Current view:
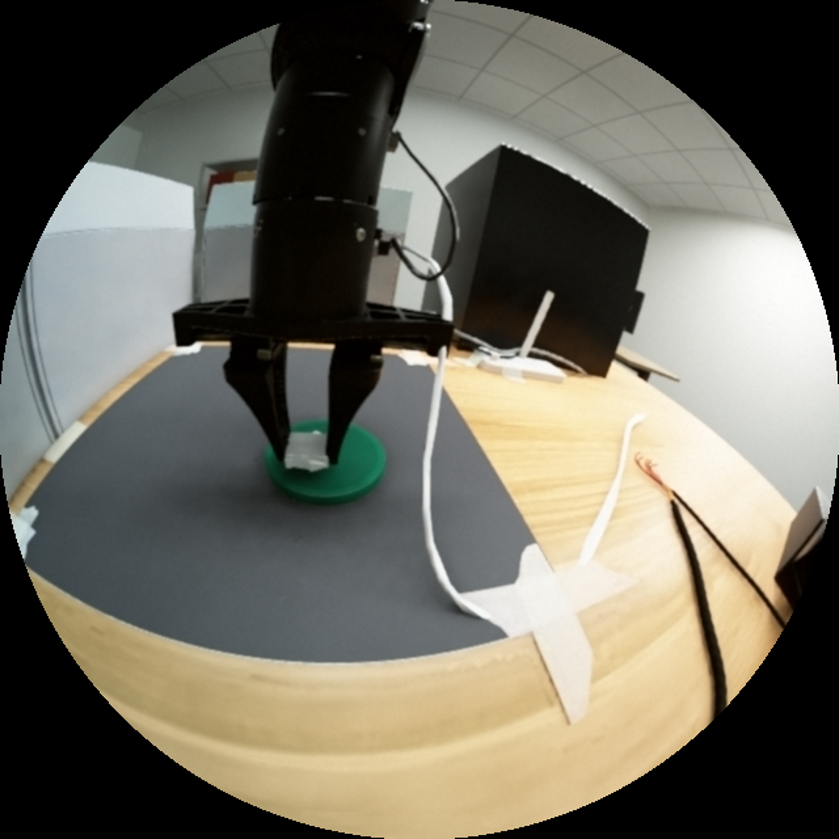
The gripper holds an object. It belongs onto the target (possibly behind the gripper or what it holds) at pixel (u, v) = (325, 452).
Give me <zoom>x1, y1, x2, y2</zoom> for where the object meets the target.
<zoom>190, 370, 480, 660</zoom>
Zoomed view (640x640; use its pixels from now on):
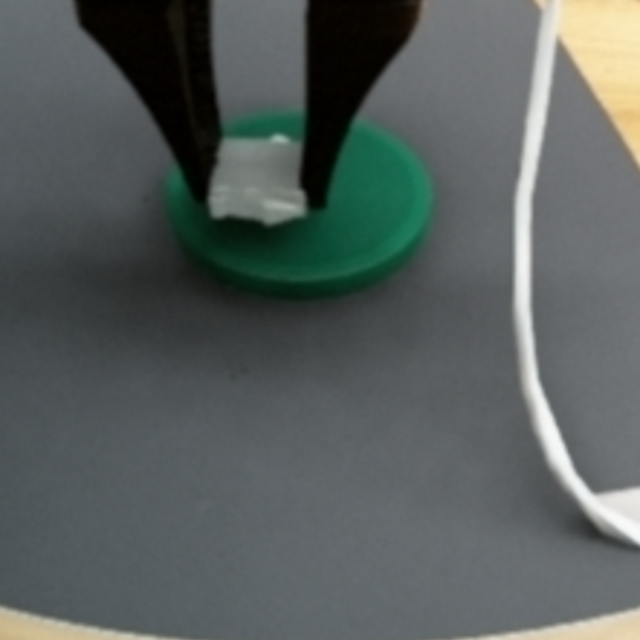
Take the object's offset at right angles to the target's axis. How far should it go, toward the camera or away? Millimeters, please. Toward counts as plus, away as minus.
-15.9 mm
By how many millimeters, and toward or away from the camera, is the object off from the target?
15.9 mm toward the camera.
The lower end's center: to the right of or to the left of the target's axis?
left
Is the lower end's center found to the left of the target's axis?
yes
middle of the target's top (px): (298, 182)
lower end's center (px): (262, 188)
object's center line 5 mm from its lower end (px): (261, 175)
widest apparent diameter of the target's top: 267 px
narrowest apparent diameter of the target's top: 170 px
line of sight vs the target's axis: 52 deg
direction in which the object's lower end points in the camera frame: [-0.19, 0.82, 0.54]
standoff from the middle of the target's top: 10.4 mm
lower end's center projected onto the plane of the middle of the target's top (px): (264, 215)
